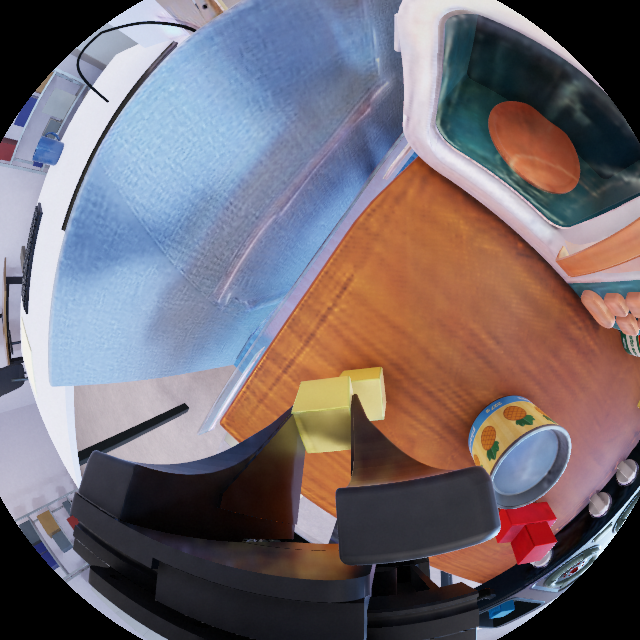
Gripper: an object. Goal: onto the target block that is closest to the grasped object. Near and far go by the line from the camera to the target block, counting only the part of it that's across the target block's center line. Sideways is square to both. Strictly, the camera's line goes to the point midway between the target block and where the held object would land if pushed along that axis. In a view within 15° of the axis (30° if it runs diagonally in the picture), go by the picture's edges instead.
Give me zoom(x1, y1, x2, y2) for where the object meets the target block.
zoom(240, 310, 390, 460)
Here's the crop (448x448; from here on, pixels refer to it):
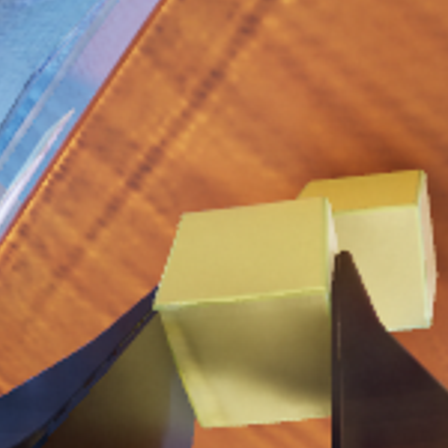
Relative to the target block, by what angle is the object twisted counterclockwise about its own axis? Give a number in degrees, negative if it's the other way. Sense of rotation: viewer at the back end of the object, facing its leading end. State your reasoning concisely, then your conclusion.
Across its leading end, its midline runs from [200, 274] to [340, 256]
Matched to the target block, that would run from [200, 273] to [340, 256]
So it's rolled about 1° counterclockwise
So: 1
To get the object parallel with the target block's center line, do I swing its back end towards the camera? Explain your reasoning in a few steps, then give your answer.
Leading end at [269, 266]
20 mm back along its center line: [261, 331]
If it were straight, that would be at [242, 307]
The difference has a component of 15.5 px away from the camera
At about 4.8 px/mm, that's 15.5 / 4.8 = 3.2 mm
Its back end leans asin(3.2 / 20) = 9° that way, so its leading end points towards the camera
So: Yes
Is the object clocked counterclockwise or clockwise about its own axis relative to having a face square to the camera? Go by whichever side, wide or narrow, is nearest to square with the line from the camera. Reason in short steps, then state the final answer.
Across its leading end, its midline runs from [200, 274] to [340, 256]
Square to the camera, that would run from [198, 258] to [340, 272]
So it's rolled about 16° counterclockwise
So: Counterclockwise
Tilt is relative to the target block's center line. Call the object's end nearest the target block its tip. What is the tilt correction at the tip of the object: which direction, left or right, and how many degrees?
Right, 14°
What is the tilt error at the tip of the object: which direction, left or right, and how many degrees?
Left, 14°
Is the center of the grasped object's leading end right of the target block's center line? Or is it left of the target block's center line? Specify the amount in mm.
17.0 mm left
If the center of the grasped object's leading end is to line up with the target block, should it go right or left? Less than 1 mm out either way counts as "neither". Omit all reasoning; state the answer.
Right
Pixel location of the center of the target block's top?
[356, 274]
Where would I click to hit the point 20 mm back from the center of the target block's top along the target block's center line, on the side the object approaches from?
[342, 314]
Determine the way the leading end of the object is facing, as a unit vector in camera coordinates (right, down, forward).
[0.10, -0.32, 0.94]
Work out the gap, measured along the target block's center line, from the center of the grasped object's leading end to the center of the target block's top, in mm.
11.4
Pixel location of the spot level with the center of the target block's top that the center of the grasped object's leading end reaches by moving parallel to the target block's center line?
[281, 246]
